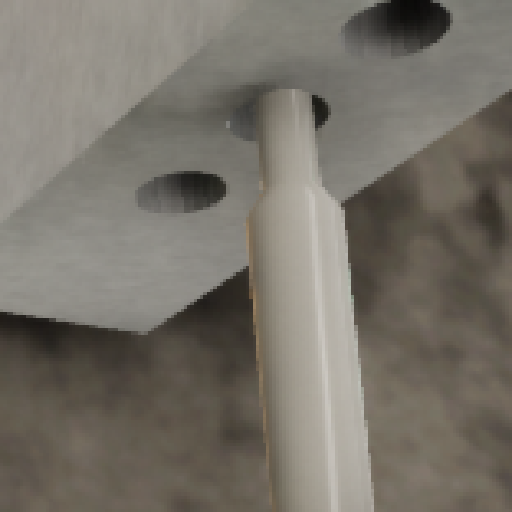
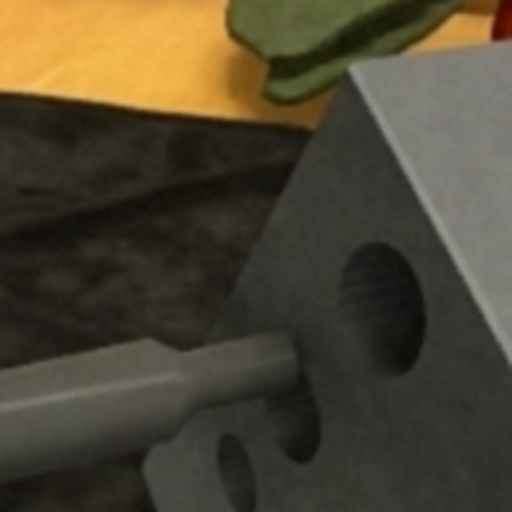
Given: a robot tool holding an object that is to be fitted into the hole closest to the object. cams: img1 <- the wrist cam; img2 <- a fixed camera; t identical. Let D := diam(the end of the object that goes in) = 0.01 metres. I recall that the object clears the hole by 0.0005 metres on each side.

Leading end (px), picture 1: (282, 102)
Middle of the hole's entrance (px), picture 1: (278, 118)
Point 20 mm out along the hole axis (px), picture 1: (296, 288)
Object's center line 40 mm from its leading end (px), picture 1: (317, 465)
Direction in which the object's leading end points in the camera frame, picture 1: [-0.05, -0.97, 0.23]
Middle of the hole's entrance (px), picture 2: (291, 412)
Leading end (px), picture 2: (282, 361)
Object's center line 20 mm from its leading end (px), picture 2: (88, 406)
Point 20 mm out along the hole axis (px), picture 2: (107, 454)
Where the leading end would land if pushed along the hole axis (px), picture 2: (296, 358)
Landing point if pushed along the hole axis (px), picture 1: (281, 89)

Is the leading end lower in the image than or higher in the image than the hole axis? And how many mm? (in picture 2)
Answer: Higher, 5 mm

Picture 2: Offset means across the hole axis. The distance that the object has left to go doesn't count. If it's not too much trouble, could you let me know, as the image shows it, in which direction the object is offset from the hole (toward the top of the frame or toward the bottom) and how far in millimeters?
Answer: Toward the top of the frame, 5 mm

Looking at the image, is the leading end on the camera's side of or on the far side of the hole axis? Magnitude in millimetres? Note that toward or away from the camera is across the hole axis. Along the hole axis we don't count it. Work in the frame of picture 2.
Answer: Camera's side, 4 mm

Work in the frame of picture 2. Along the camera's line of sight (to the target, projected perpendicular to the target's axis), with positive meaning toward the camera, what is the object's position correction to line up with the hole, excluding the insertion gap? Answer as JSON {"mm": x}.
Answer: {"mm": -4}

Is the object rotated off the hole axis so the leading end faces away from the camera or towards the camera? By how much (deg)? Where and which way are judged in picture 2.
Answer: Towards, 1 degree

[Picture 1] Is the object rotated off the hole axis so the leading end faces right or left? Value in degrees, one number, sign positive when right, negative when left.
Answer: 1
